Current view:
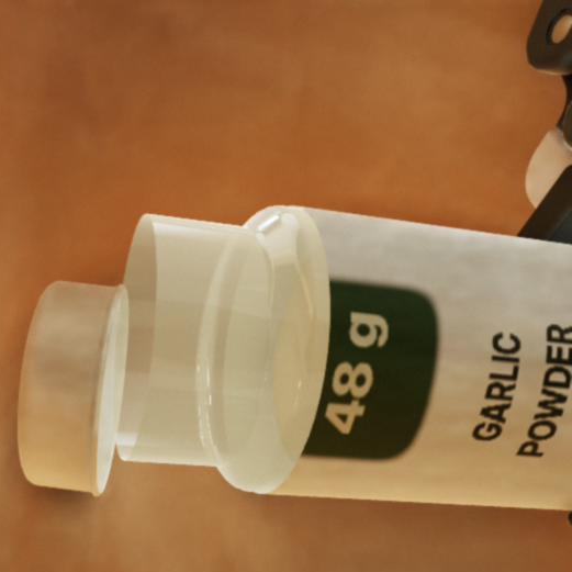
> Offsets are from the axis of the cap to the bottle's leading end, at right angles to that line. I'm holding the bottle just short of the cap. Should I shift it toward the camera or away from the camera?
I should shift it away from the camera.
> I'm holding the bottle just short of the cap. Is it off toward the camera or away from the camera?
It's off toward the camera.
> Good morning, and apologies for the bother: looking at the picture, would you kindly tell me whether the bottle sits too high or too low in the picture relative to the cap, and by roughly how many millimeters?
Too high, by 9 mm
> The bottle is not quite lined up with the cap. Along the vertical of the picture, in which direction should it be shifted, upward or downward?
Downward
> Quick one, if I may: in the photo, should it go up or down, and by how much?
Down, 9 mm
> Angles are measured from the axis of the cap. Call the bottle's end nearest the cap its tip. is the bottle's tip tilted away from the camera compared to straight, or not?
no
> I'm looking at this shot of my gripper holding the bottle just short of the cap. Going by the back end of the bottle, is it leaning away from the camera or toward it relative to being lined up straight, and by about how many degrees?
Away from the camera, 13°
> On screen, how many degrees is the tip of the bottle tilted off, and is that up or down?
2°, down
